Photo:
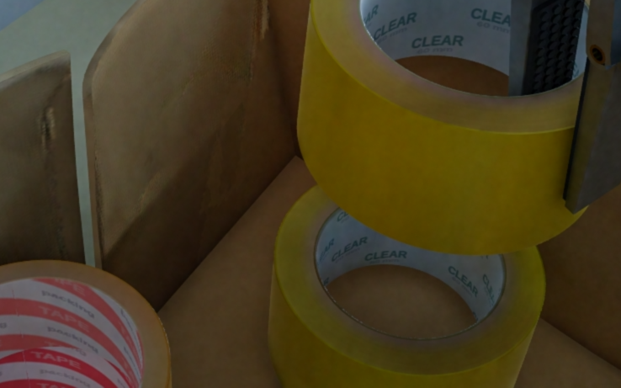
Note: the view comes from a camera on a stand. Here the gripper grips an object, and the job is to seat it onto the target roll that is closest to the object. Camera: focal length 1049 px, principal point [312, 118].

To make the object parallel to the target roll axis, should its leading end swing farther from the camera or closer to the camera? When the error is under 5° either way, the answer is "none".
none
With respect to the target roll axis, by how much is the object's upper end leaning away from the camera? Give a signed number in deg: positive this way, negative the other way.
-1
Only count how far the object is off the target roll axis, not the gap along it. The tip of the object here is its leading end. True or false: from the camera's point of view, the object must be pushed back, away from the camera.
True
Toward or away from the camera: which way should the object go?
Away from the camera
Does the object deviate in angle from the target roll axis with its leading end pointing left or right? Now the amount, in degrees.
1° left
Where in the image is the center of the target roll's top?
[410, 259]
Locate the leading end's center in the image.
[447, 136]
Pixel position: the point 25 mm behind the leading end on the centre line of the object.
[459, 89]
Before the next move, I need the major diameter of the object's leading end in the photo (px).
307
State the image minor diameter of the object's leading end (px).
209
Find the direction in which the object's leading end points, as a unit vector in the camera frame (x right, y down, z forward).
[-0.09, 0.72, 0.69]
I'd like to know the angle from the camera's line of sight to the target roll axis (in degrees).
41
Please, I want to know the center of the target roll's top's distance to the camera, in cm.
47.5 cm
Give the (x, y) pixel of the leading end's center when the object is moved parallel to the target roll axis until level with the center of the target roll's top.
[418, 267]
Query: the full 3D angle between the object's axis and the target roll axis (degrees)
1
